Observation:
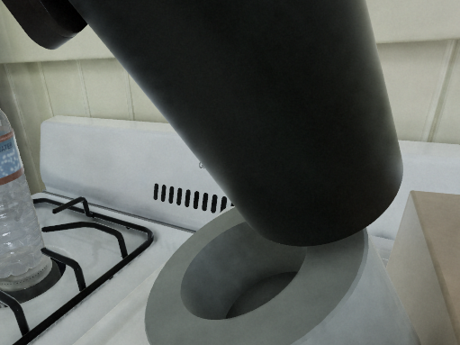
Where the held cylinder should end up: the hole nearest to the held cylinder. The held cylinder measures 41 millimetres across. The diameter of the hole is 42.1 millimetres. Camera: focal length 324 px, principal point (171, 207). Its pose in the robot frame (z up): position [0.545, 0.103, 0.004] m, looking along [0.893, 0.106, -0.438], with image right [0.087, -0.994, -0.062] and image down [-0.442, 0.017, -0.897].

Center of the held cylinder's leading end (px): (311, 180)
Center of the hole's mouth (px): (238, 261)
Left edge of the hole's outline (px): (180, 292)
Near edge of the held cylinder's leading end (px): (359, 233)
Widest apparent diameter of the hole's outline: 141 px
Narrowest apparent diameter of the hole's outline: 82 px
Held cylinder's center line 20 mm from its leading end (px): (285, 129)
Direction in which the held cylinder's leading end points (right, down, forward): [0.56, 0.53, 0.63]
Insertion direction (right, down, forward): [0.55, 0.76, 0.34]
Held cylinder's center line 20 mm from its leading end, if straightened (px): (278, 116)
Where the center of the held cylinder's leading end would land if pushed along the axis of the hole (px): (329, 215)
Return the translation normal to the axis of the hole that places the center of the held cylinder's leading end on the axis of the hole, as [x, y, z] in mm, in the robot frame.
[-2.1, 25.2, -14.6]
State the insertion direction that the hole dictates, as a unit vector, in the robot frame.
[0.01, -0.50, -0.87]
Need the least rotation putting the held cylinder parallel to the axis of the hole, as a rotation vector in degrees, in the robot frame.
[1, 19, -11]
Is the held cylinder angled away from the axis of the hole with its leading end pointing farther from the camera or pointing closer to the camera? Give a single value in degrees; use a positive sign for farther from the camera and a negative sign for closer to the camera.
+21.4
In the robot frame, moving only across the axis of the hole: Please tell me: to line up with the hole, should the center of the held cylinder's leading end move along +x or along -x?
-x
